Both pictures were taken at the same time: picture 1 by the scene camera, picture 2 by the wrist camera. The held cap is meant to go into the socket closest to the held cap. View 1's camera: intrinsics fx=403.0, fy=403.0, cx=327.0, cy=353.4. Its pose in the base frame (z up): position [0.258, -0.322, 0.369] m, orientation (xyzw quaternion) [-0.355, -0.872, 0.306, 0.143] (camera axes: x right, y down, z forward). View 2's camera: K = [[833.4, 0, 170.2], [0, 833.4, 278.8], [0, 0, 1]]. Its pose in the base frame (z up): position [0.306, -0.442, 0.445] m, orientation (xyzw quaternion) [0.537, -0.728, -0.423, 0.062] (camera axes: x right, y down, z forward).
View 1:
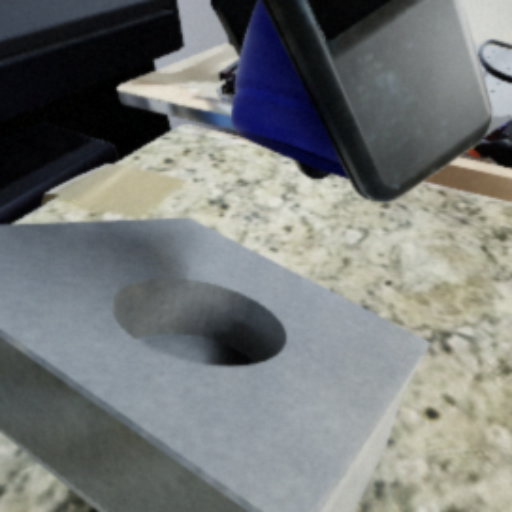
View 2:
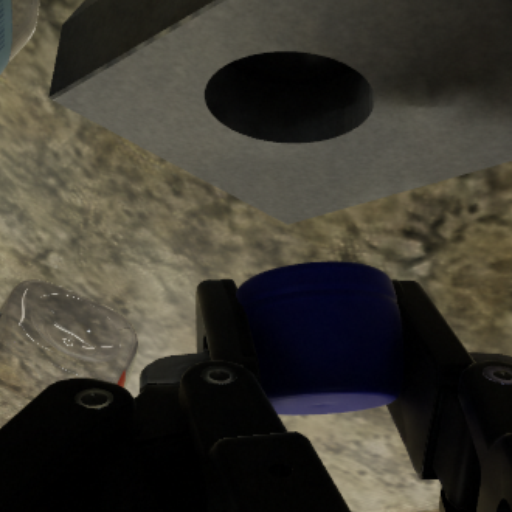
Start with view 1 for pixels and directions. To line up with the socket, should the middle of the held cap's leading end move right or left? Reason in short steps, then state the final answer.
Leading end at (309, 160), socket at (206, 316)
Gap along the axis ≈ 31.5 mm
Pushed straight in, it lands at (264, 308)
Its miss has a component of 54.6 px right
Scale that way ≈ 4.98 px/mm
Offset = 54.6 / 4.98 = 11.0 mm
Answer: Left

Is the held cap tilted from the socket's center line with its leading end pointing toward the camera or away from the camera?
Toward

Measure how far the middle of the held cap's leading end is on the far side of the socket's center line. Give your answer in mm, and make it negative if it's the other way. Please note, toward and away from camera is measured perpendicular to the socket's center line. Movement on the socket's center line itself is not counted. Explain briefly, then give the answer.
View 1: leading end at (309, 160), socket at (206, 316)
View 2: leading end at (311, 283), socket at (288, 101)
Let g be the gap along the axis, d the offset away from view 1's camera, and s the offset to the right in view 1
s ≈ 11.0 mm
In view 1 it looks 32.5 mm out along the axis: 0.88 g + 0.46 d - 0.04 s = 32.5
In view 2 it looks 7.2 mm across the axis (right is positive): 0.96 d - 0.29 s = 7.2
Solving: g = 31.8 mm, d = 10.8 mm
Answer: 10.8
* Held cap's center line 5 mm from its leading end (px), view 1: (317, 131)
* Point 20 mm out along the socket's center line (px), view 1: (229, 214)
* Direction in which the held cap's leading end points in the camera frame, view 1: [-0.31, 0.89, 0.32]
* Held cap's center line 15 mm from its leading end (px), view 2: (319, 360)
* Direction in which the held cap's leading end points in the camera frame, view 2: [-0.04, -0.95, 0.30]
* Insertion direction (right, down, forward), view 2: [0.11, -0.94, 0.33]
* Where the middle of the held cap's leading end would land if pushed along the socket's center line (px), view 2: (320, 139)
